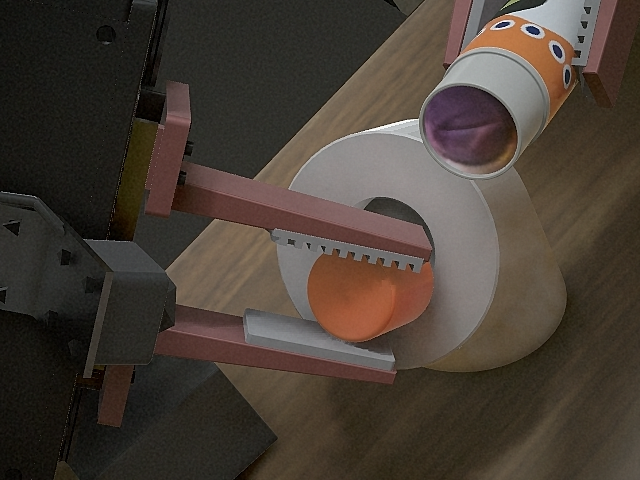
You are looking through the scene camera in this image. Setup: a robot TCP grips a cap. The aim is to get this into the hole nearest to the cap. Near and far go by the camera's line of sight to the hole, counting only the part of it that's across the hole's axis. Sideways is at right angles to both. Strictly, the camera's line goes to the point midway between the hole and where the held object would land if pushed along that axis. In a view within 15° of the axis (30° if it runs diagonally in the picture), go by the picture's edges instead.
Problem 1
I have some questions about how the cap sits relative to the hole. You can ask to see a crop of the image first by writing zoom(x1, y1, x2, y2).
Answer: zoom(270, 180, 550, 460)
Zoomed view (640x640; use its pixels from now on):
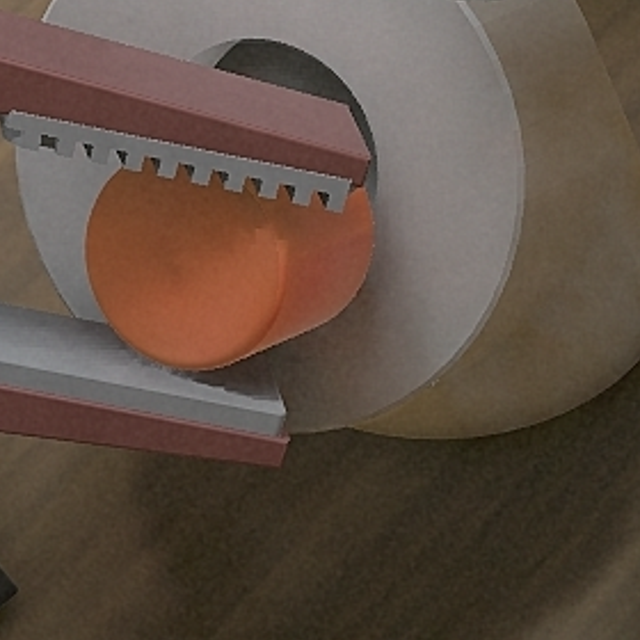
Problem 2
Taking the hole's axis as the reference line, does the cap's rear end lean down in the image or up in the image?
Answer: up
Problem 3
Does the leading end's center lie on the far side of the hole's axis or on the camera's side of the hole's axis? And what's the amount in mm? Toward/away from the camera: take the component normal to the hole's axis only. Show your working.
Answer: Leading end at (273, 224), hole at (259, 164)
Gap along the axis ≈ 4.6 mm
Pushed straight in, it lands at (287, 217)
Its miss has a component of 3.3 px towards the camera
Scale that way ≈ 7.26 px/mm
Offset = 3.3 / 7.26 = 0.5 mm
=> camera's side, 0.5 mm
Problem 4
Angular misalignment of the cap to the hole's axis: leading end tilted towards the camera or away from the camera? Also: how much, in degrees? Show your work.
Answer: If it were straight, the cap would be seen about 26° from end-on
It's seen about 29° from end-on
Its rear end leans 29 - 26 = 3° away from the camera, so its leading end points towards the camera
=> towards, 3 deg
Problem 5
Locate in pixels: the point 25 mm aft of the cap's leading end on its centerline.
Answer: (178, 262)
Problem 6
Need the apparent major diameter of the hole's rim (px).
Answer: 254 px
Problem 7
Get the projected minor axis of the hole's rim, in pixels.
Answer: 228 px
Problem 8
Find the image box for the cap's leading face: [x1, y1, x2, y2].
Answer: [175, 114, 373, 332]
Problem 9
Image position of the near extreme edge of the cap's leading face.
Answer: (363, 183)
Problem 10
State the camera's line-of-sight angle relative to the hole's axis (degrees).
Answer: 26 deg
